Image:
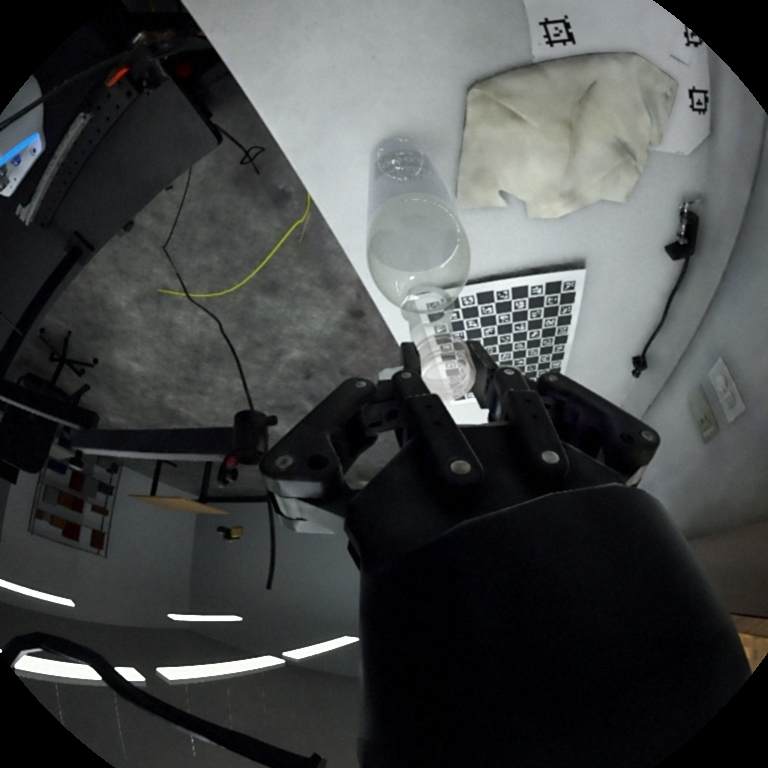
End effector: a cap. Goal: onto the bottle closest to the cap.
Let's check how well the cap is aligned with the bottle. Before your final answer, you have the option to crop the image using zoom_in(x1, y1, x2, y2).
zoom_in(340, 260, 510, 430)
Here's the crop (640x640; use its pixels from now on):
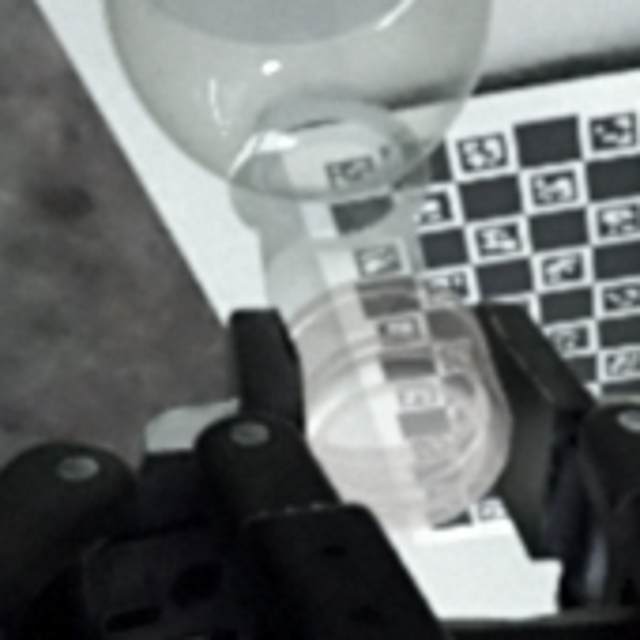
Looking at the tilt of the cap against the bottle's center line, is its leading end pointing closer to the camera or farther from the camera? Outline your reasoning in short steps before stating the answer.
If it were straight, the cap would be seen about 54° from end-on
It's seen about 39° from end-on
Its tail end leans 54 - 39 = 15° closer to the camera, so its leading end points farther from the camera
Final answer: Farther
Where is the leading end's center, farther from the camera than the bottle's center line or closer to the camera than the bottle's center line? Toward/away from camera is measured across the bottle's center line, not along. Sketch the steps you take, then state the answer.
Leading end at (378, 365), bottle at (330, 191)
Gap along the axis ≈ 29.6 mm
Pushed straight on, it lands at (353, 215)
Its miss has a component of 27.3 px farther from the camera
Scale that way ≈ 4.49 px/mm
Offset = 27.3 / 4.49 = 6.1 mm
Final answer: Farther
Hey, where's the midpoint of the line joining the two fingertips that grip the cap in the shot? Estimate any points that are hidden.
(373, 362)
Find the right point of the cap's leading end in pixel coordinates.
(484, 346)
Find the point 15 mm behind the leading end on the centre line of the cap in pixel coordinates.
(395, 435)
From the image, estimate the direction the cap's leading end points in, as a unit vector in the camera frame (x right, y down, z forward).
[-0.02, -0.67, 0.74]
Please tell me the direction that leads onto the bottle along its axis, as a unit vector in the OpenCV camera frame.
[-0.02, -0.84, 0.54]
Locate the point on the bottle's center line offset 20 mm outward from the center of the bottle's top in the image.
(345, 290)
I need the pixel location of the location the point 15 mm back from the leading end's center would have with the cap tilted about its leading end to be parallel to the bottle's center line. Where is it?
(391, 455)
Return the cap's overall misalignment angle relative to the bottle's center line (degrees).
15°
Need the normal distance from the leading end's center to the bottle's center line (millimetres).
6.7 mm
